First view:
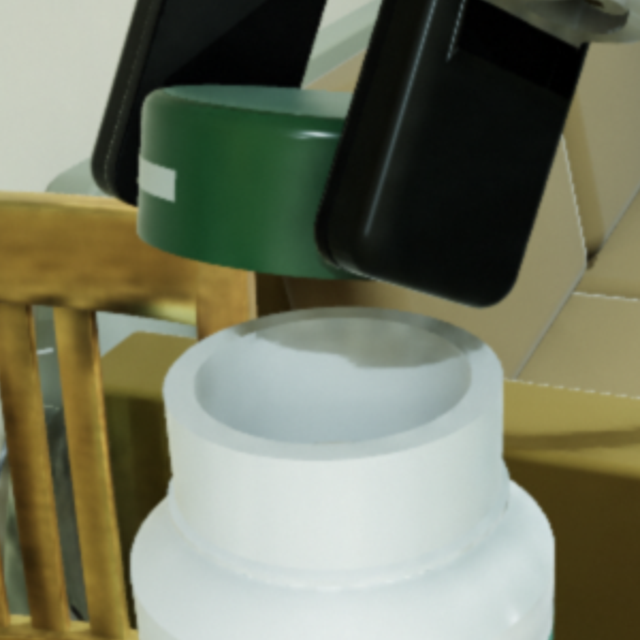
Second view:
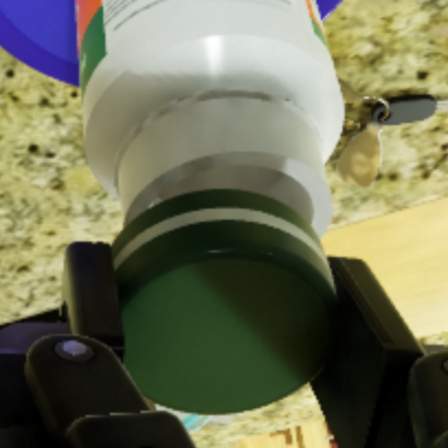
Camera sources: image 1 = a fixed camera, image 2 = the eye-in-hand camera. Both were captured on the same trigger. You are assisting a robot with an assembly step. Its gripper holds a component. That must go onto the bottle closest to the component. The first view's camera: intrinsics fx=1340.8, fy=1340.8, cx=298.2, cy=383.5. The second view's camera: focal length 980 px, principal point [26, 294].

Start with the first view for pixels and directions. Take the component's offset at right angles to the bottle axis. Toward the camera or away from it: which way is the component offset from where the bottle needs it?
Away
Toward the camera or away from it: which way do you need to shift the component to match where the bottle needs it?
Toward
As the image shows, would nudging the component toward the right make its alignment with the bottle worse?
No
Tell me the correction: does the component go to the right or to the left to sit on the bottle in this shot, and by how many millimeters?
To the right, 1.4 millimeters
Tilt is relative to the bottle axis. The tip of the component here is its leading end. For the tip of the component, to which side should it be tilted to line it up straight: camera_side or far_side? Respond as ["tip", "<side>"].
["tip", "far_side"]
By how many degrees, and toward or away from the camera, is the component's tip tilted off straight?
11 degrees, toward the camera.
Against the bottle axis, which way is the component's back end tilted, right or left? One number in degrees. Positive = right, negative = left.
+8
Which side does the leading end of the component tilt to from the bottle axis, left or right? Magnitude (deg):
Left, 8 degrees
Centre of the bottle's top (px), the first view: [331, 375]
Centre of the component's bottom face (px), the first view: [312, 242]
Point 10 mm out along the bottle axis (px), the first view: [327, 292]
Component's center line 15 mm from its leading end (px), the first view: [323, 103]
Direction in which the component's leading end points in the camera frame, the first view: [-0.08, 0.96, 0.28]
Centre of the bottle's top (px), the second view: [226, 224]
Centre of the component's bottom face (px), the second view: [212, 279]
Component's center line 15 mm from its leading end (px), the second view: [220, 340]
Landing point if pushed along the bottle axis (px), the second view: [202, 217]
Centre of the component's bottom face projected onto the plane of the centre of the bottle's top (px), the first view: [318, 357]
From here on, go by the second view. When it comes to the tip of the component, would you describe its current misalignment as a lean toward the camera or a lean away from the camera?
Away
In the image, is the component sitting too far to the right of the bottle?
No
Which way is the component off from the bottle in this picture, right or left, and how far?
Left, 4.0 mm
